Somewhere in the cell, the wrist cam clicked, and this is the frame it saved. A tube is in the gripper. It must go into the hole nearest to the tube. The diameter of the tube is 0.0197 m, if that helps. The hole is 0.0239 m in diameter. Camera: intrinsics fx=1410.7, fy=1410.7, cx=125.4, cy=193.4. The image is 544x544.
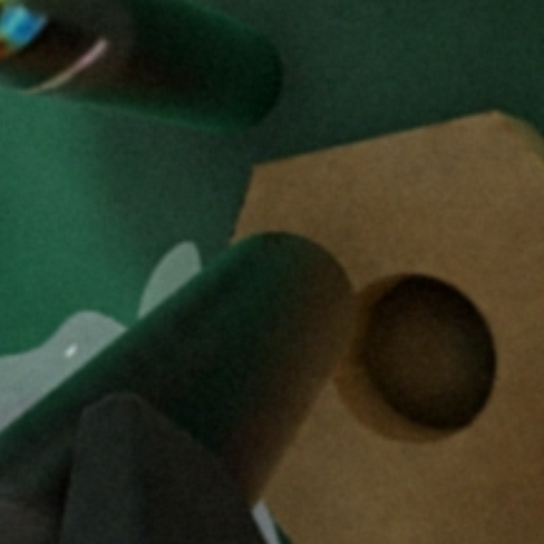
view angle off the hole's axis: 16.4 degrees
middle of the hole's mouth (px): (410, 358)
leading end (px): (279, 306)

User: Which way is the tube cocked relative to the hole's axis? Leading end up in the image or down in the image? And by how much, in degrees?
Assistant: 11.7 degrees up

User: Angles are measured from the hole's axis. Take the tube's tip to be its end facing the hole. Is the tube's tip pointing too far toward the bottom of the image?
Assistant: No

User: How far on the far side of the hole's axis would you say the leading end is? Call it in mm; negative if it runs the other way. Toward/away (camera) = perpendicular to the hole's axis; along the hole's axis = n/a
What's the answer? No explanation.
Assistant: 7.5

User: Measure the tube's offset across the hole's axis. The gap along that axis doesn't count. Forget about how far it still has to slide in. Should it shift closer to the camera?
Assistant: Yes

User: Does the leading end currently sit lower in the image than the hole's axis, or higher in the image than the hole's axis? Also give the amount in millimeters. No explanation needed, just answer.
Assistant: 9.9 mm higher
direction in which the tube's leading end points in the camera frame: [0.29, -0.14, 0.95]
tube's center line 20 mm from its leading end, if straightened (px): (217, 314)
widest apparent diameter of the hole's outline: 173 px
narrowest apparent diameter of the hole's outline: 164 px
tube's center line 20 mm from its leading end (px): (246, 344)
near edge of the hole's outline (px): (494, 343)
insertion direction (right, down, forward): [0.45, 0.03, 0.89]
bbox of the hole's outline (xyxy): [328, 272, 496, 444]

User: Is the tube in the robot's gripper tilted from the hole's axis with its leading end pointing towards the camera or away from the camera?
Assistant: away

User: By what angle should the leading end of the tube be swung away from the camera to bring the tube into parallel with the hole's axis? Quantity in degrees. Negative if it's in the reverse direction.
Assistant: -7.7
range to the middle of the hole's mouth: 20.4 cm
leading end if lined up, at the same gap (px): (350, 374)
